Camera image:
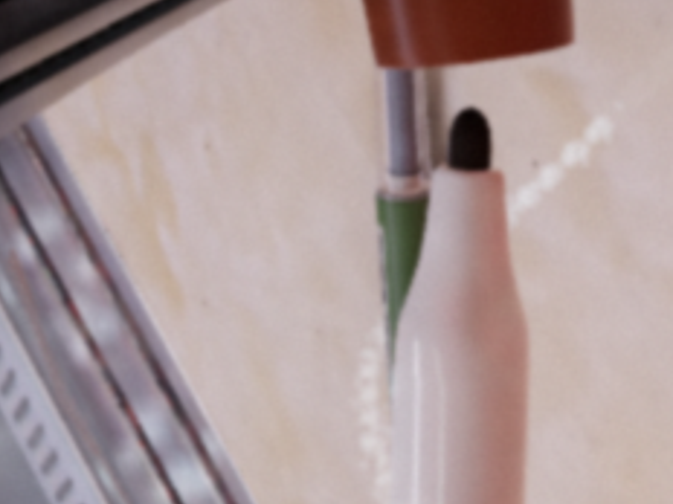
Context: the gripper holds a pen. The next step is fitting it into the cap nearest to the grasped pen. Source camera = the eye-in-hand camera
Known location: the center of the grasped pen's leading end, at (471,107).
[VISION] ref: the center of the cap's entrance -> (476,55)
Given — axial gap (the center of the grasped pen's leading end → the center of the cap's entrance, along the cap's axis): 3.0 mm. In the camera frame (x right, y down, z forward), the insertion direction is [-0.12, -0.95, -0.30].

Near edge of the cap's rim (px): (477,62)
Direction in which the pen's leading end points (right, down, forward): [0.05, -0.95, -0.30]
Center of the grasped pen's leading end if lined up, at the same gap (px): (483,111)
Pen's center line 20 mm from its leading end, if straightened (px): (515,434)
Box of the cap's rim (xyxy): [389, 43, 563, 68]
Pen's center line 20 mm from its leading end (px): (460,436)
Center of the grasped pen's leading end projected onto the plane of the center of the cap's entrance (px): (464,53)

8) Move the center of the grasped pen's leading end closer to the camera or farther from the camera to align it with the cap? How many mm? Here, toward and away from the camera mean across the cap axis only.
Hard to tell from this view: probably between 8.0 mm closer and 2.0 mm farther. A closer look or another angle would help.

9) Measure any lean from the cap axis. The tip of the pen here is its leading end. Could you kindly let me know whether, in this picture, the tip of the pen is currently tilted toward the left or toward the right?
The tip is tilted toward the right.
